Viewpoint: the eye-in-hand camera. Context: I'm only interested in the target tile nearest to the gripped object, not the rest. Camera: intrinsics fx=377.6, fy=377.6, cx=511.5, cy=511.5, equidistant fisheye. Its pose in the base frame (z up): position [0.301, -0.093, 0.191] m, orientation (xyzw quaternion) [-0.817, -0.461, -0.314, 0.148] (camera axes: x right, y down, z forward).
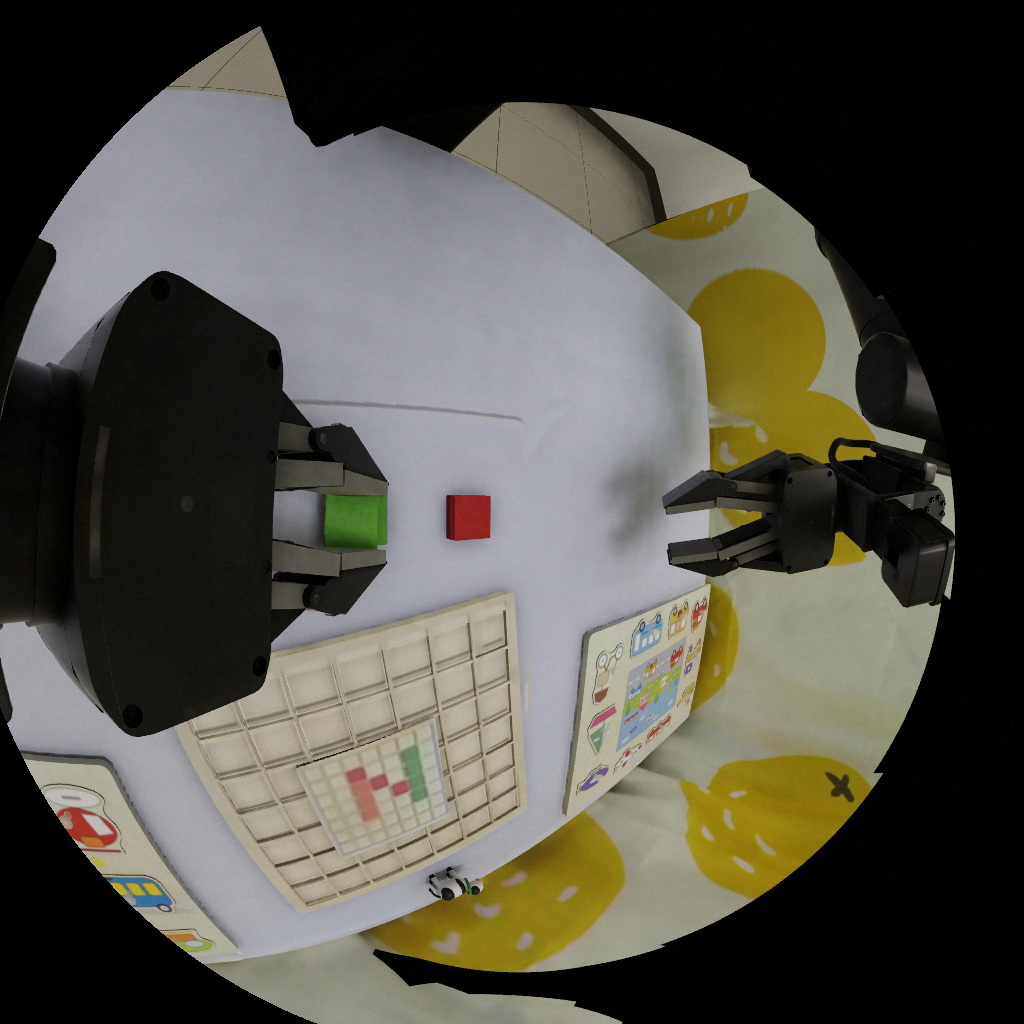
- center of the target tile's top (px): [363, 520]
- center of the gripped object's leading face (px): [350, 522]
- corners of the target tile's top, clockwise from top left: [339, 493], [387, 494], [388, 544], [339, 547]
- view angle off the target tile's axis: 19°
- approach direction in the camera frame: [-0.65, -0.05, 0.76]
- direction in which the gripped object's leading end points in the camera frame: [-0.56, 0.04, 0.83]
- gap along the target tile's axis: 6 mm
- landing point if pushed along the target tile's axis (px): [347, 521]
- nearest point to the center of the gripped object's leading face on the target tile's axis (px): [367, 521]

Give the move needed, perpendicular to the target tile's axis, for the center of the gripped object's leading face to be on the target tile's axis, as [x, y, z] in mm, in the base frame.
[4.2, 7.5, 0.0]

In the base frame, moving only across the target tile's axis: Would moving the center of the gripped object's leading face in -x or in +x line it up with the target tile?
+x

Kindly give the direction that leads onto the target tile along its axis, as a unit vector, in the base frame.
[0.00, 0.00, -1.00]

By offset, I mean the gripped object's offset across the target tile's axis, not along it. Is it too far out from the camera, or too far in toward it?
Too far in toward the camera, 8 mm.

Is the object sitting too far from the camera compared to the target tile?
No

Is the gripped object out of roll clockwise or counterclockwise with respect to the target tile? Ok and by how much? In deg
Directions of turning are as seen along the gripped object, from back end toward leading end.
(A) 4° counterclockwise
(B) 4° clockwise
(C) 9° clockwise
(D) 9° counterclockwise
B

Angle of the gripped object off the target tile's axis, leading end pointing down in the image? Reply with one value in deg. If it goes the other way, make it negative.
3

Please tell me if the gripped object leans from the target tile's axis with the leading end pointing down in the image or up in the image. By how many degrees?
down, 3°

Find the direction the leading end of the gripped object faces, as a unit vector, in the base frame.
[0.13, 0.06, -0.99]

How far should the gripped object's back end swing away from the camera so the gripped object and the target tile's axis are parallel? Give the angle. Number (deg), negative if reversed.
8

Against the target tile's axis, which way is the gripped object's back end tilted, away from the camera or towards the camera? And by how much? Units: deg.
towards, 8°
